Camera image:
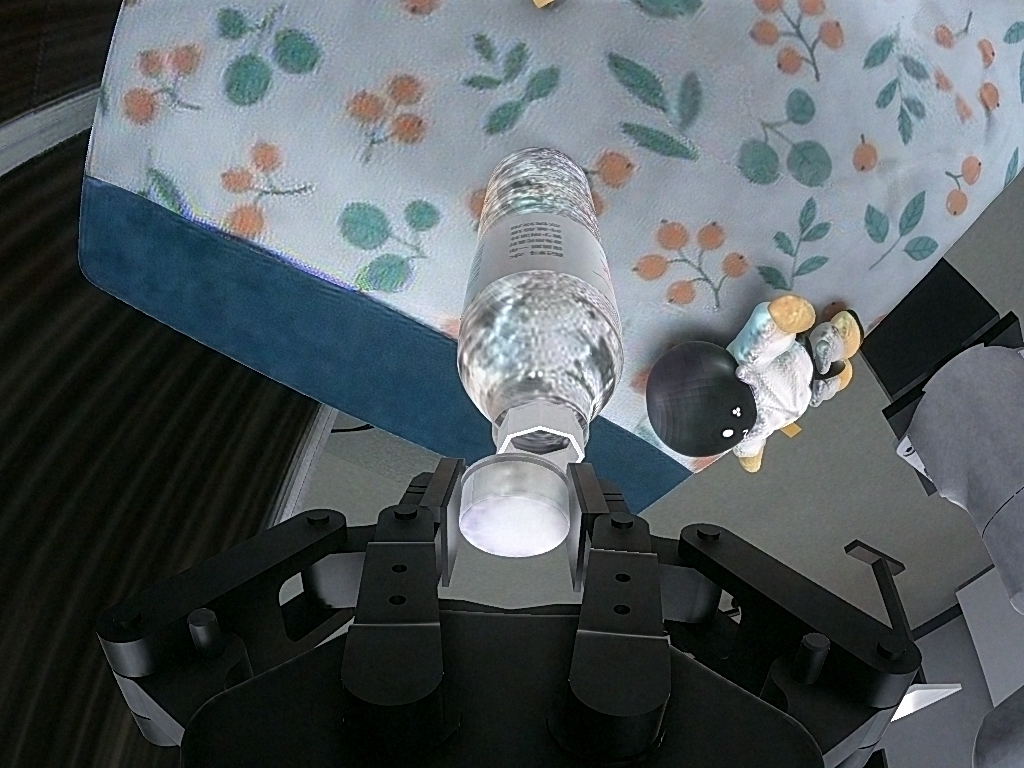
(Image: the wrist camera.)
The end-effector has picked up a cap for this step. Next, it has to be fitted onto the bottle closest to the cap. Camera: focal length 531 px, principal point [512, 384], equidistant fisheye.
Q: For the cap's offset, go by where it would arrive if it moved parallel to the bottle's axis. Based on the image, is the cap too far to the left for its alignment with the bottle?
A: Yes

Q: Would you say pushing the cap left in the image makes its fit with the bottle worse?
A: Yes

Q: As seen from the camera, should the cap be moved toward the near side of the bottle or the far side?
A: near

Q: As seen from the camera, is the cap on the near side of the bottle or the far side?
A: far

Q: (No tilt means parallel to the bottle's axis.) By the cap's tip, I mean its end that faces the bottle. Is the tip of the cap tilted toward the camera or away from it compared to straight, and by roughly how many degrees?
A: Away from the camera, 1.7°
